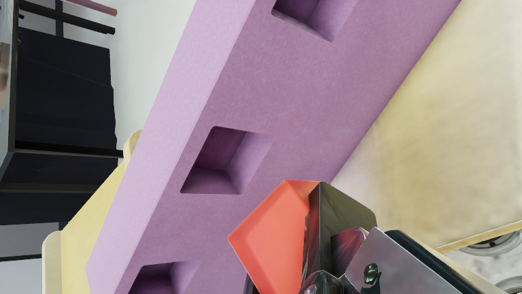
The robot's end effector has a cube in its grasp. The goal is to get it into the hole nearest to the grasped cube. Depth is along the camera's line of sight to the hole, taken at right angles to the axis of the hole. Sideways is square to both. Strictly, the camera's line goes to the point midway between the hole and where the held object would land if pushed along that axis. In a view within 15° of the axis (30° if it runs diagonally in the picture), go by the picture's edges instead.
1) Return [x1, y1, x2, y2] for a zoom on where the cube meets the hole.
[110, 0, 370, 260]
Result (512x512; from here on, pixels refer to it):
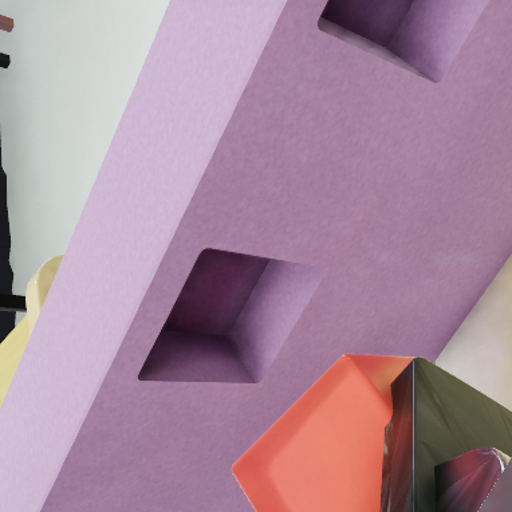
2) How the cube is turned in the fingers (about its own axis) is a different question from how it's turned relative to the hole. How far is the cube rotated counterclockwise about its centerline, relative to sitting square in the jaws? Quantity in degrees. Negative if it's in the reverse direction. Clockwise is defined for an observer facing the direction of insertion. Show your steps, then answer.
Across its leading end, its midline runs from (276, 460) to (387, 352)
Square in the fingers, that would run from (285, 457) to (378, 352)
So it's rolled about 10° clockwise
Final answer: -10
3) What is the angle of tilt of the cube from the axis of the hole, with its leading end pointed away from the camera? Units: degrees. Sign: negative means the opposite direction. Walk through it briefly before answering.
If it were straight, the cube would be seen about 59° from end-on
It's seen about 72° from end-on
Its tail end leans 72 - 59 = 13° farther from the camera, so its leading end points closer to the camera
Final answer: -13
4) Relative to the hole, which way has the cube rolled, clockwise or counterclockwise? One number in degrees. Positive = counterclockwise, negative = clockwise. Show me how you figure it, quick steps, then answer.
Across its leading end, its midline runs from (276, 460) to (387, 352)
Matched to the hole, that would run from (284, 458) to (379, 352)
So it's rolled about 10° clockwise
Final answer: -10
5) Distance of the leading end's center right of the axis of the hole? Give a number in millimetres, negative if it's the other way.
5.3
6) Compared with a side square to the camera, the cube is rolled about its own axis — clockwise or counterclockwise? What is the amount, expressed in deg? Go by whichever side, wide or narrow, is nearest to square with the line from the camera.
Counterclockwise, 26°
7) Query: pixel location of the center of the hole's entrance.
(234, 322)
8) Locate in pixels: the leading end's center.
(329, 408)
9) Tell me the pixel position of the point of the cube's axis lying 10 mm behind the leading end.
(362, 454)
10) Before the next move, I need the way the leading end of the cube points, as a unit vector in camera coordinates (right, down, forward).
[-0.54, -0.72, 0.45]
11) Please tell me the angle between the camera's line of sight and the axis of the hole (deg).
50°
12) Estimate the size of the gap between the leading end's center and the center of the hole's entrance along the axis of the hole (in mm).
28.5 mm
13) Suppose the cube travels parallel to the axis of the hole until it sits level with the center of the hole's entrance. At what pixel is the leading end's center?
(256, 307)
